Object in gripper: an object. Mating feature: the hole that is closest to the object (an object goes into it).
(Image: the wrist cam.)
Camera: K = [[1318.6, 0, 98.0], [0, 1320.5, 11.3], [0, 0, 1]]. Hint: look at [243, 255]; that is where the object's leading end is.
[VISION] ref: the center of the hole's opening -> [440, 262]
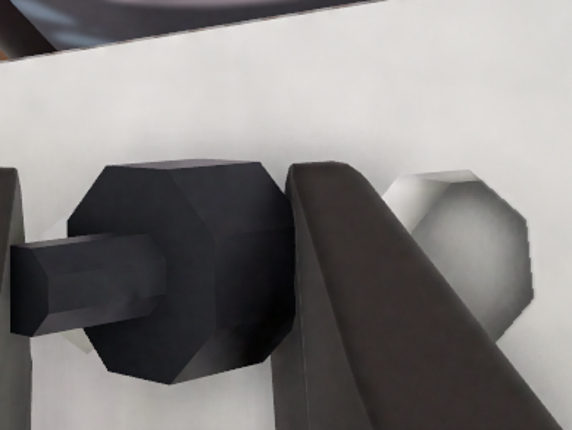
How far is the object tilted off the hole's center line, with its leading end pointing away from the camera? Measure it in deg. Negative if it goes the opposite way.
-11
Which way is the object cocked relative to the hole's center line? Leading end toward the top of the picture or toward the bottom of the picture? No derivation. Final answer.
up
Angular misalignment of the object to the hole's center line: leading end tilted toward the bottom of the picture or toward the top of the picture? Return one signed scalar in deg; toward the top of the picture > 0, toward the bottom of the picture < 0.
6
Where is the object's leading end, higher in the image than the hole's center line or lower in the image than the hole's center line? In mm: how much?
0 mm
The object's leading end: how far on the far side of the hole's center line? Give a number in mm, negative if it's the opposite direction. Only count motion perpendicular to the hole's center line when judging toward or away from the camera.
2
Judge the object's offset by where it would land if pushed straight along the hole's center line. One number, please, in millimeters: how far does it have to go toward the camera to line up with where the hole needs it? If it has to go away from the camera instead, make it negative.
+2 mm
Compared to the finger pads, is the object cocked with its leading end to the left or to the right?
right
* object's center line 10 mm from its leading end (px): [97, 278]
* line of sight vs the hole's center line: 22 degrees
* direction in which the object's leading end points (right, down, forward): [0.73, 0.02, 0.68]
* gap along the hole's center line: 20 mm
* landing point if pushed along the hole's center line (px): [404, 258]
